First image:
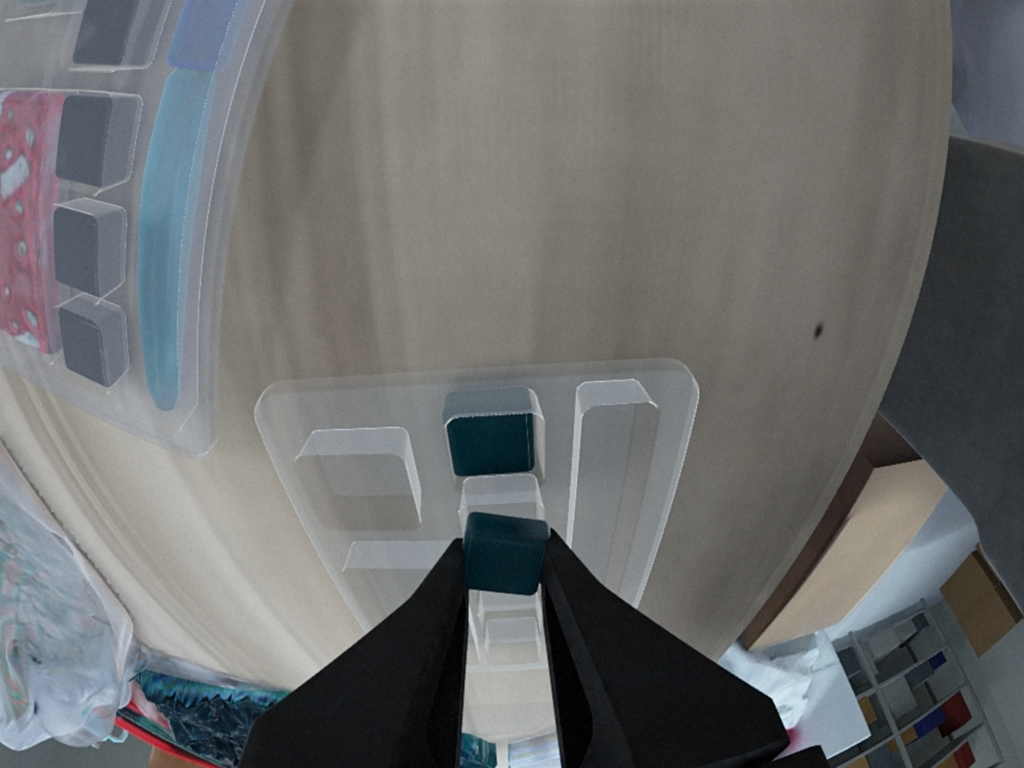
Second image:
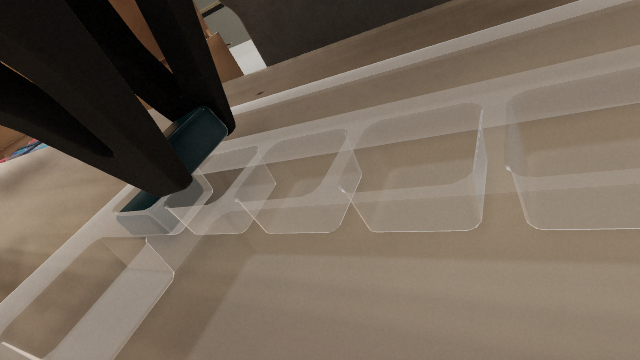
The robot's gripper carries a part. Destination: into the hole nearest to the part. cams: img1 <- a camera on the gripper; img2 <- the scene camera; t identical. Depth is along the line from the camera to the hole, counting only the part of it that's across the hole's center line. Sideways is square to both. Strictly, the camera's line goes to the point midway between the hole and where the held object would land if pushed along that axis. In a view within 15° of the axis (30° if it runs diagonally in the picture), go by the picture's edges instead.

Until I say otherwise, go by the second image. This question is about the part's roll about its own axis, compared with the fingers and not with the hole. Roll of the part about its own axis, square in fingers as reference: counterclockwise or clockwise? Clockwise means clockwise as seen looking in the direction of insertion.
Clockwise

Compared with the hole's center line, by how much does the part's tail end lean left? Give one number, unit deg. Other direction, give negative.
8

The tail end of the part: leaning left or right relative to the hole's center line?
Left

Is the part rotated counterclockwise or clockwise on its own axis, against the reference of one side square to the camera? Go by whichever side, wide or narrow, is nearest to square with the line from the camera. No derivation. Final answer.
Counterclockwise

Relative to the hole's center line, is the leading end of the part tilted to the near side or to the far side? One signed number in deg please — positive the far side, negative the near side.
-7

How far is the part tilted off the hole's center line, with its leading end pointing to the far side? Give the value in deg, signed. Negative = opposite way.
-7

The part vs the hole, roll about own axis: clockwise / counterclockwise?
Clockwise

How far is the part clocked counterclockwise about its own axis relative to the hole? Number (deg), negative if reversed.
-11

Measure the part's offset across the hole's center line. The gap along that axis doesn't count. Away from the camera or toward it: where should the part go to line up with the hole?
Toward it

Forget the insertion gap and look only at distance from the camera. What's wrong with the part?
Too far from the camera.

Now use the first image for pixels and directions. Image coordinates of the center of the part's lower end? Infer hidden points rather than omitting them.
(503, 542)

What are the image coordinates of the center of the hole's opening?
(503, 533)

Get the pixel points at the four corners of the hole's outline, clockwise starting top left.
(456, 506), (545, 501), (543, 555), (466, 559)

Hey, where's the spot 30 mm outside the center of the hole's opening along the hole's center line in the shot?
(508, 632)

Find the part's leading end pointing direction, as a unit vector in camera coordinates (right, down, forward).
[0.00, -0.37, 0.93]

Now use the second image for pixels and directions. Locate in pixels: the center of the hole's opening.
(211, 176)

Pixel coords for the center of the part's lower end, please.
(193, 163)

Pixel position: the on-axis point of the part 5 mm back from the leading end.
(178, 149)

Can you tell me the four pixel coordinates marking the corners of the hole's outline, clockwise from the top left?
(207, 156), (262, 145), (216, 203), (159, 208)

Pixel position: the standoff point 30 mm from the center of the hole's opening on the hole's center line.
(132, 77)

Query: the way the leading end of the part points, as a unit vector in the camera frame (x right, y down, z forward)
[0.59, 0.68, 0.44]

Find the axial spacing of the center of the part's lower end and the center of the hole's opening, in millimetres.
5 mm

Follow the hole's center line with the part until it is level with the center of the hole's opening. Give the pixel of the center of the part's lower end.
(204, 177)

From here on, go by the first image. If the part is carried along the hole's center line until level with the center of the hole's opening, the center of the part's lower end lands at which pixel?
(502, 527)
